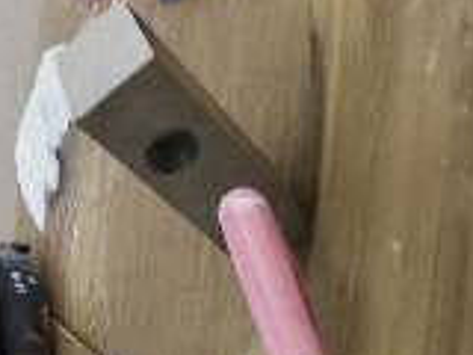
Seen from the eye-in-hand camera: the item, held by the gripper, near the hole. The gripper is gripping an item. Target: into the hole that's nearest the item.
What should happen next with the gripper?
Swing the item's rear end 6 deg to the right and 8 deg toward the viewer, pivoting on its leading end. Shift the item 8 mm to the left and 8 mm away from the viewer. Then guide it straight in.
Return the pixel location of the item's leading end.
(237, 195)
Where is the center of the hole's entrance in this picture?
(172, 151)
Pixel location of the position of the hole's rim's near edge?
(161, 131)
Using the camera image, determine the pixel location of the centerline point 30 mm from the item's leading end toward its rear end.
(283, 316)
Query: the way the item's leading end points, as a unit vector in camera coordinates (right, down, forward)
[-0.29, -0.85, 0.43]
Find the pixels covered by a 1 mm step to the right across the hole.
4.0
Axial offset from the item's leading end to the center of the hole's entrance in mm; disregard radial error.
33 mm
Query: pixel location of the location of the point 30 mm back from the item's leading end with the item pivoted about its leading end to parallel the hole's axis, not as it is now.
(293, 299)
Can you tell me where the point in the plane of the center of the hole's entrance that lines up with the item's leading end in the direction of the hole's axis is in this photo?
(190, 112)
